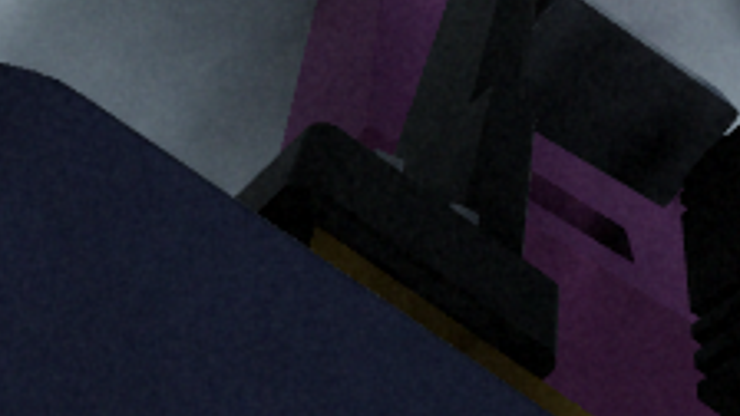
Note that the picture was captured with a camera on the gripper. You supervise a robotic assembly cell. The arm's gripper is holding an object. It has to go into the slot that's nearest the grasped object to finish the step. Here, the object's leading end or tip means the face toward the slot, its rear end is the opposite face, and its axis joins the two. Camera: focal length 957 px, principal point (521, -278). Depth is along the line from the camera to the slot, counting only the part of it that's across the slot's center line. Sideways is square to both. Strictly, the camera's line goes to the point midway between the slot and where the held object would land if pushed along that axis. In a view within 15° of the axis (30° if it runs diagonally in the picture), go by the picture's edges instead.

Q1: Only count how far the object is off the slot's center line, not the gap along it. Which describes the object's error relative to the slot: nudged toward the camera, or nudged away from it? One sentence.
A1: It's nudged toward the camera.
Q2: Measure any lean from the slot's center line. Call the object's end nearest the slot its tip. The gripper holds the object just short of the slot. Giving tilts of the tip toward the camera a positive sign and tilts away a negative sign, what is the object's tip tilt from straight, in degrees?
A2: +9°
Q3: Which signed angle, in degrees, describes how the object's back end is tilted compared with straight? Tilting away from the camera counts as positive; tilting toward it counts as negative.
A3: +9°
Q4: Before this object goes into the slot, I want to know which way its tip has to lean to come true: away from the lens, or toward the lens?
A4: Away from the lens
